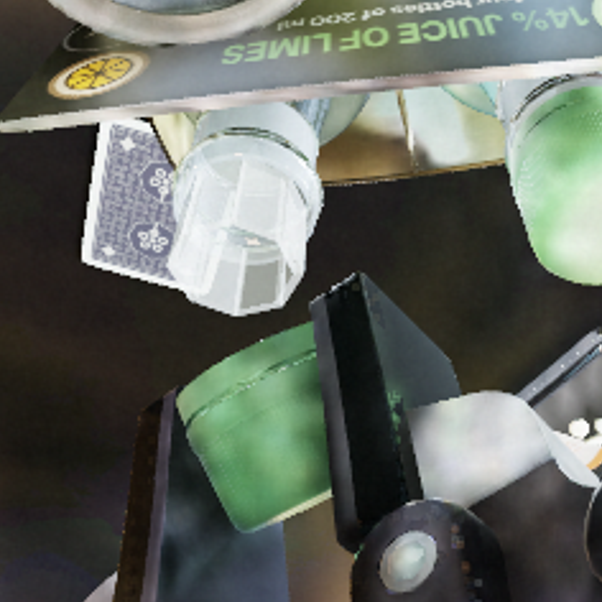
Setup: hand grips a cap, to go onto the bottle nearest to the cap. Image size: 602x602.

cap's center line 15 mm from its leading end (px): (317, 468)
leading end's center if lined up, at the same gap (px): (218, 372)
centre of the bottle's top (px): (234, 270)
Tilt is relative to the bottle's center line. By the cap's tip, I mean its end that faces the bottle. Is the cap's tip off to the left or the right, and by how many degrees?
The left, 32°
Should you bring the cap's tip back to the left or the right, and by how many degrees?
The right, 32°
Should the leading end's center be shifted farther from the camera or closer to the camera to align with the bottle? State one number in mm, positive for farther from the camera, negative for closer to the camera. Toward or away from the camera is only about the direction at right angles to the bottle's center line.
2.7
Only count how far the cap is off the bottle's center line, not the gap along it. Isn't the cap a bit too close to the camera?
Yes
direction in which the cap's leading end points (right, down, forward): [-0.46, -0.77, 0.44]
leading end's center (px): (264, 365)
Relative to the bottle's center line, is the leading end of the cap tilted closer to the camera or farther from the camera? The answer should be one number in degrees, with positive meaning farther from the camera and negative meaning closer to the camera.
-21
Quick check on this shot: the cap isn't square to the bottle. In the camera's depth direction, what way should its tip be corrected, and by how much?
Away from the camera, 21°
